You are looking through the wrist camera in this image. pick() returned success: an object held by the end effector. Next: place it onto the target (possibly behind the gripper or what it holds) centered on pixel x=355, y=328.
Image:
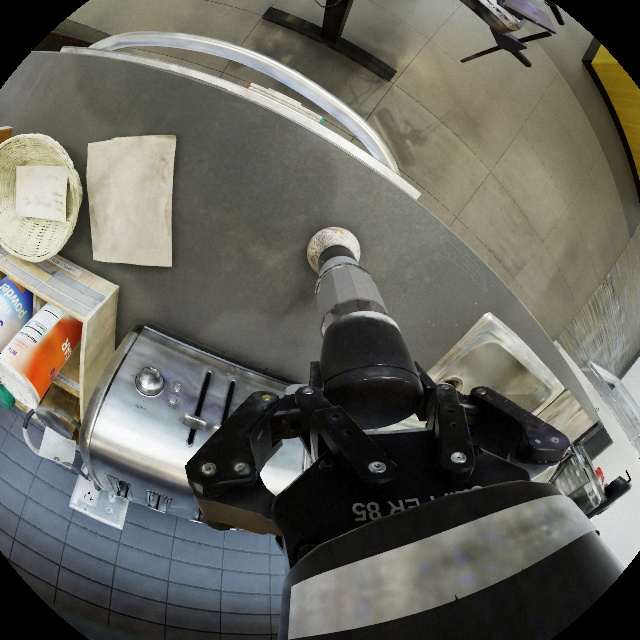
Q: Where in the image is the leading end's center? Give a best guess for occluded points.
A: (361, 338)

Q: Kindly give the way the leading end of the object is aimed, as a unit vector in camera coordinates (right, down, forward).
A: [0.01, -0.69, 0.72]

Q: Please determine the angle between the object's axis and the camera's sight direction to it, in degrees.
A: 48.2 degrees

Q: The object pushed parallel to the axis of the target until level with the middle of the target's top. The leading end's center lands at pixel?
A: (358, 327)

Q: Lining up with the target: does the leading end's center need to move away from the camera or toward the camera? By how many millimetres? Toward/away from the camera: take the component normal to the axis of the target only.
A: Away, 0.1 mm

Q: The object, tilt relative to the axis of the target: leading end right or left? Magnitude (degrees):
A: Right, 6.0 degrees

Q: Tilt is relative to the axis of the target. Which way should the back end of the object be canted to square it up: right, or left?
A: It should be canted right.

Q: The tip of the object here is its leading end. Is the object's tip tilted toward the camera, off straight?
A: Yes.

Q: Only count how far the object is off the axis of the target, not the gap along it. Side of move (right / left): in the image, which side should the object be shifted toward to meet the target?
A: Left
